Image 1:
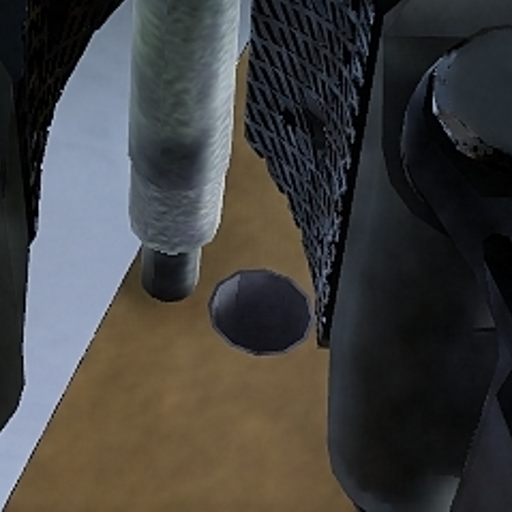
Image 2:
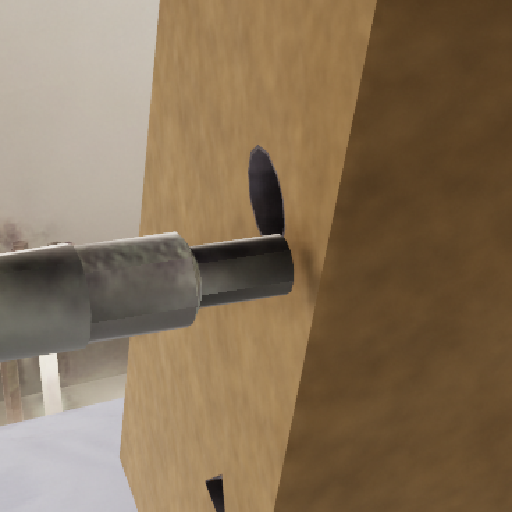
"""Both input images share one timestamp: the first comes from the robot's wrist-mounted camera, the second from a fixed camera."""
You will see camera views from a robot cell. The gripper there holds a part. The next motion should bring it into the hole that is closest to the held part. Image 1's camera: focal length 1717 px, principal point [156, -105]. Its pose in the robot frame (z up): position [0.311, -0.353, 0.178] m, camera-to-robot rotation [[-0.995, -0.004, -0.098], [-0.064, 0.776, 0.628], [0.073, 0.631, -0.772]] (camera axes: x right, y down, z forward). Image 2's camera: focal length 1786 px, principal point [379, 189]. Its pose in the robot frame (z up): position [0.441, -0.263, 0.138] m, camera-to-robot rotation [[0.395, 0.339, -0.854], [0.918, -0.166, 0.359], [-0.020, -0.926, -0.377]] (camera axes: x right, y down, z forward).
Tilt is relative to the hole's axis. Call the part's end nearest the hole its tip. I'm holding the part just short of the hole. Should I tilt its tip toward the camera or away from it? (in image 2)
Toward the camera.
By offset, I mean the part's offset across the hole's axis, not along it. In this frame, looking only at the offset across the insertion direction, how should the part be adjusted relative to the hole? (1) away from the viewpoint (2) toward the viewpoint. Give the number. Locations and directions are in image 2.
1
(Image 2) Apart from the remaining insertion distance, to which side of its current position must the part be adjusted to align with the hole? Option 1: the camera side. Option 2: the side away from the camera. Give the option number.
2
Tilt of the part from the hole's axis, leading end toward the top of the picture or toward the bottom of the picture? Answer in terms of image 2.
down
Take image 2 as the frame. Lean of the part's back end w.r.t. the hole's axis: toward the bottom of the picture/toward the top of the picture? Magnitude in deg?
2 degrees up
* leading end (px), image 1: [169, 278]
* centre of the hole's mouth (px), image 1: [261, 311]
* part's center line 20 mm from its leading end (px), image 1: [178, 155]
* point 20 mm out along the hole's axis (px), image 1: [282, 182]
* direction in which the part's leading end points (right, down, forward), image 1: [-0.04, 0.74, 0.67]
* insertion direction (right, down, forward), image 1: [-0.06, 0.78, 0.63]
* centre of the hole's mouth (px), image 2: [266, 199]
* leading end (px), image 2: [282, 264]
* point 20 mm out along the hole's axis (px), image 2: [73, 233]
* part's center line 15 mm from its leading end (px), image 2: [134, 286]
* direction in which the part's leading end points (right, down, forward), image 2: [0.91, -0.12, 0.40]
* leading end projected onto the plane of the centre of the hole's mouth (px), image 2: [300, 260]
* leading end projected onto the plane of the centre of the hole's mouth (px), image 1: [167, 289]
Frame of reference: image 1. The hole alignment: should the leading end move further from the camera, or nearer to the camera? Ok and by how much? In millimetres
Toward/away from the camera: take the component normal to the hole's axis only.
1.0 mm nearer
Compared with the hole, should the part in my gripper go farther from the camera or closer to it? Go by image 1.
It should go closer to the camera.
